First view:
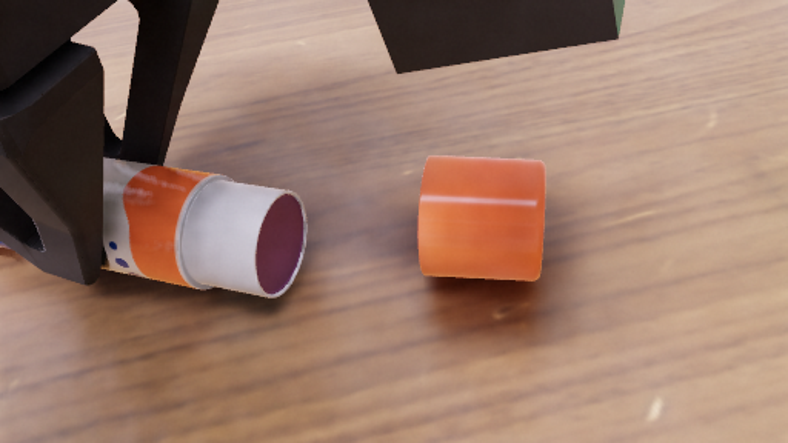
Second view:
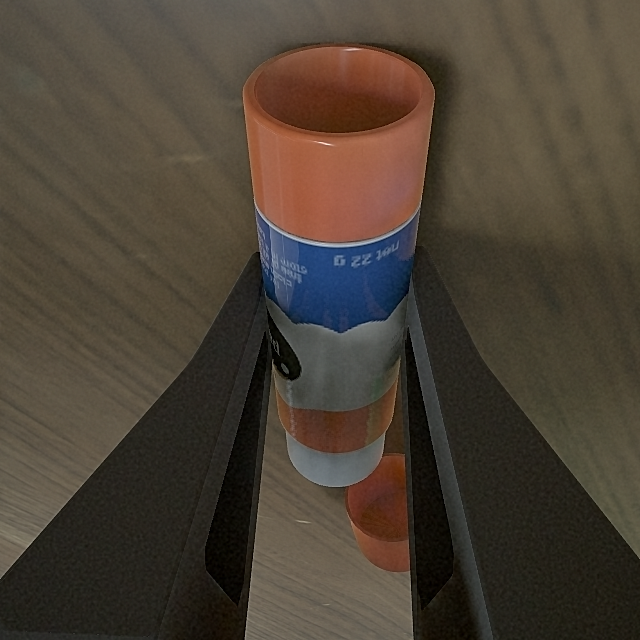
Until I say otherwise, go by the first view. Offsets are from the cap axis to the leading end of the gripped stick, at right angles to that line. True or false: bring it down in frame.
False
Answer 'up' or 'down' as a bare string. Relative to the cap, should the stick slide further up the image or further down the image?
up
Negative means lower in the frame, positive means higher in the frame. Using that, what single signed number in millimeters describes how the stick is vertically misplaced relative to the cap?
-8.3 mm
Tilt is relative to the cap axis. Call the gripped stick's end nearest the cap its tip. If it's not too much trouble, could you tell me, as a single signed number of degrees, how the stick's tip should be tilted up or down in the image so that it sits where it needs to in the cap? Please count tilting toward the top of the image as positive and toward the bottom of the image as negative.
+5.9°
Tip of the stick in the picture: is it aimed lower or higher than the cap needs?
lower
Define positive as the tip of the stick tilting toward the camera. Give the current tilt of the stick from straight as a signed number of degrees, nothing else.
6.0
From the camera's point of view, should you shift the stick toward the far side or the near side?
The far side
